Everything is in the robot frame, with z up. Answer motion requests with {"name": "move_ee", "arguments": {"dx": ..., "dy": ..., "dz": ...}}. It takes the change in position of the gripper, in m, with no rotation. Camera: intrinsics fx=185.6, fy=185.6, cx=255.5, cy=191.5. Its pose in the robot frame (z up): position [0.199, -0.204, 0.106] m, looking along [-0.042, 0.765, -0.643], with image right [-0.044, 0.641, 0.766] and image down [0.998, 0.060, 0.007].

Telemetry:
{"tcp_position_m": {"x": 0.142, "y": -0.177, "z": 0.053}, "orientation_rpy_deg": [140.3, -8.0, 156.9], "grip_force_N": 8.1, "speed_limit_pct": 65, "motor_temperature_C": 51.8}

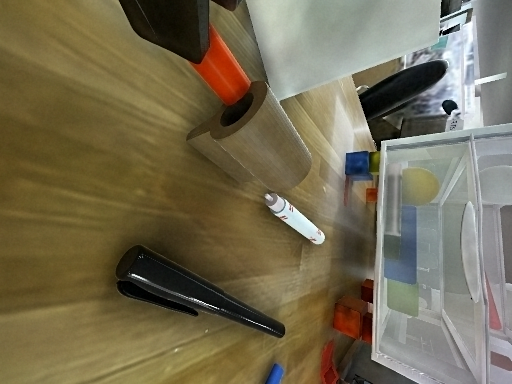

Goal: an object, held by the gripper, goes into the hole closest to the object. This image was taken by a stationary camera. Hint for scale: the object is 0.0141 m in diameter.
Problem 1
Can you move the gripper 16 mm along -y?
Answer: {"name": "move_ee", "arguments": {"dx": 0.000, "dy": -0.016, "dz": 0.000}}
